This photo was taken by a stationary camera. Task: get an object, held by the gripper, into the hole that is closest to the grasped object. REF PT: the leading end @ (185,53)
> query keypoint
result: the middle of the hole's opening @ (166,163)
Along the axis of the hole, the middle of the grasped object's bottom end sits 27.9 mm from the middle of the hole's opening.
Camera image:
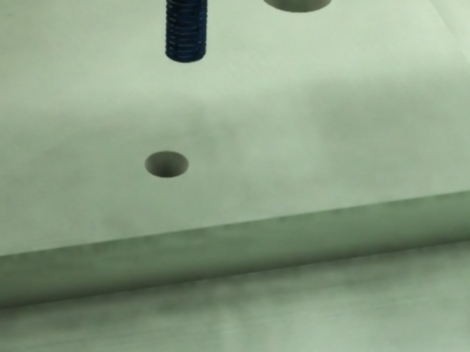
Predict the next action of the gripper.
Tilt the object's back end 2° toward the viewer, pivoting on its leading end. Move the object 4 mm to the left and 1 mm away from the viewer. Then push it straight in.
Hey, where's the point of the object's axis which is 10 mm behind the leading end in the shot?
(186,8)
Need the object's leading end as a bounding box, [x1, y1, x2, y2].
[165, 43, 205, 64]
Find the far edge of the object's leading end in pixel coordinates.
(185,43)
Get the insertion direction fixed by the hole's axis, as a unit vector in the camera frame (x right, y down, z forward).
[-0.06, 0.76, 0.65]
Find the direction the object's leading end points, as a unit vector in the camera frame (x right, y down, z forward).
[-0.07, 0.78, 0.62]
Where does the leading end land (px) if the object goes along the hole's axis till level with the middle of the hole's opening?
(184,168)
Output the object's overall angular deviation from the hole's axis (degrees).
2°
